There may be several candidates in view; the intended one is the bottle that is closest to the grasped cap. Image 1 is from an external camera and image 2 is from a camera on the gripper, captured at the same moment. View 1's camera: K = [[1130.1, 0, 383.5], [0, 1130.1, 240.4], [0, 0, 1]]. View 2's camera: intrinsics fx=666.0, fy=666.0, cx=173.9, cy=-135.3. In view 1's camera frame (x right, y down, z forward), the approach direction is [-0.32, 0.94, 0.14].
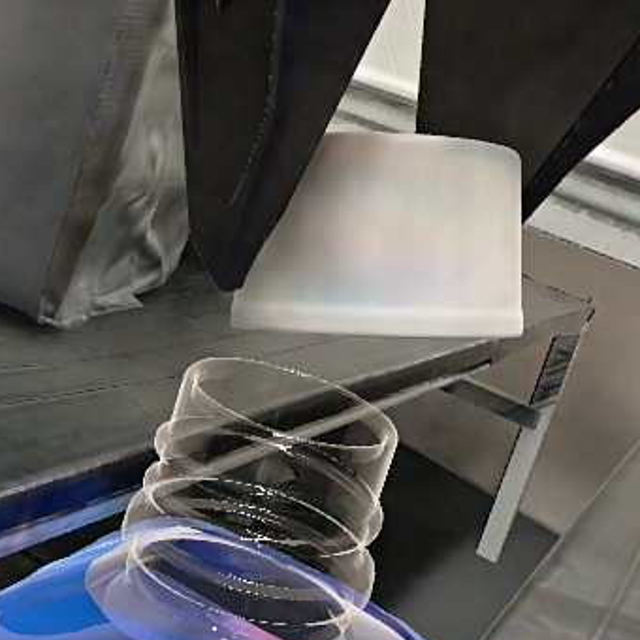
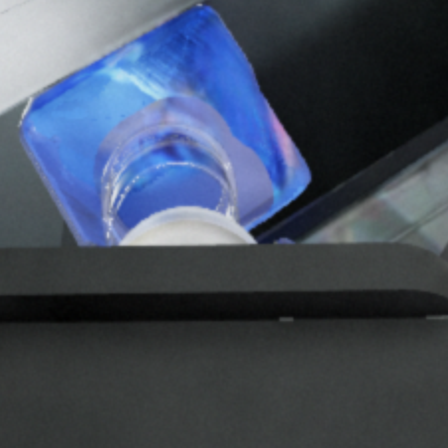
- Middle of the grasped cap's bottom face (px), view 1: (376, 330)
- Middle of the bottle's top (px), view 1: (293, 399)
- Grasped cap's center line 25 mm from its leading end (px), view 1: (383, 152)
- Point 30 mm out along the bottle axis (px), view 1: (358, 207)
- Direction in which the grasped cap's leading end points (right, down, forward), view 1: [-0.04, 1.00, -0.03]
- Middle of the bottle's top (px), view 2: (173, 229)
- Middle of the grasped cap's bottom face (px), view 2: (188, 308)
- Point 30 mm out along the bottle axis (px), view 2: (188, 296)
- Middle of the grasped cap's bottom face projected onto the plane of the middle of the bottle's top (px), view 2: (181, 272)
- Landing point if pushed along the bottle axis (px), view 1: (342, 430)
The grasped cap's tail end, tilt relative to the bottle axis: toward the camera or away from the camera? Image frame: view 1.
Away
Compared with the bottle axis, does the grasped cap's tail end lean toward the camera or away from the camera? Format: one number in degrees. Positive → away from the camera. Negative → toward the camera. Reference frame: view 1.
10
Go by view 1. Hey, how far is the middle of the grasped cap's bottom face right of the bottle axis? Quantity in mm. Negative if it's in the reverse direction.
8
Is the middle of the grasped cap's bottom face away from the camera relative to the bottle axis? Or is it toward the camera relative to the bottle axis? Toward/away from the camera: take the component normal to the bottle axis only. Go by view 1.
Toward
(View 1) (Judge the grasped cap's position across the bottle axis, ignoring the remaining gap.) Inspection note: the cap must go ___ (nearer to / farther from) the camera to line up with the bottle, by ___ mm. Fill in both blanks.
Farther from, 6 mm
